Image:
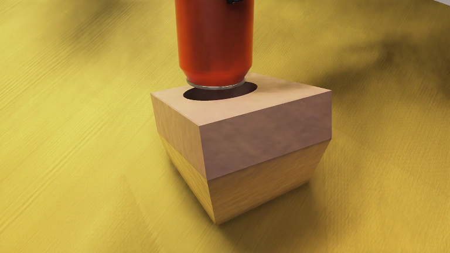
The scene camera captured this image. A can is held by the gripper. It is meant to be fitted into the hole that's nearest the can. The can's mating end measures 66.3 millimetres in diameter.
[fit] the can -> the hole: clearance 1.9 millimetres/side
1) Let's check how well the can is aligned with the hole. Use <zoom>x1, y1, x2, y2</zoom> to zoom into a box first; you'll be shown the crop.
<zoom>140, 0, 310, 170</zoom>
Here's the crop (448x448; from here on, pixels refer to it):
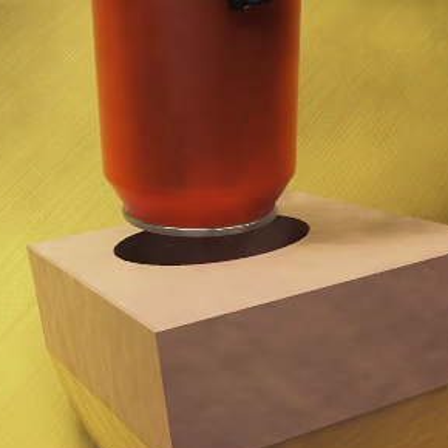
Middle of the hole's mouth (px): (211, 237)
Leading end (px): (200, 212)
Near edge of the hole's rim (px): (214, 262)
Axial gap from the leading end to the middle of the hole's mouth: 9.8 mm
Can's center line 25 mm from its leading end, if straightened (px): (191, 140)
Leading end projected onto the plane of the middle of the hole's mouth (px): (203, 239)
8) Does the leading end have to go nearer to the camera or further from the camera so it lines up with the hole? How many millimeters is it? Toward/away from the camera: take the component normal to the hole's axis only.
Hard to tell from this view: probably between 5.0 mm nearer and 6.0 mm further. A closer look or another angle would help.
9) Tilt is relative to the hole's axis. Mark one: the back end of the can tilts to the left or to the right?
right
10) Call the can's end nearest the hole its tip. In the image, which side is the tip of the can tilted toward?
Left
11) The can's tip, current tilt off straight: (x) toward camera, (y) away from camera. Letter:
y
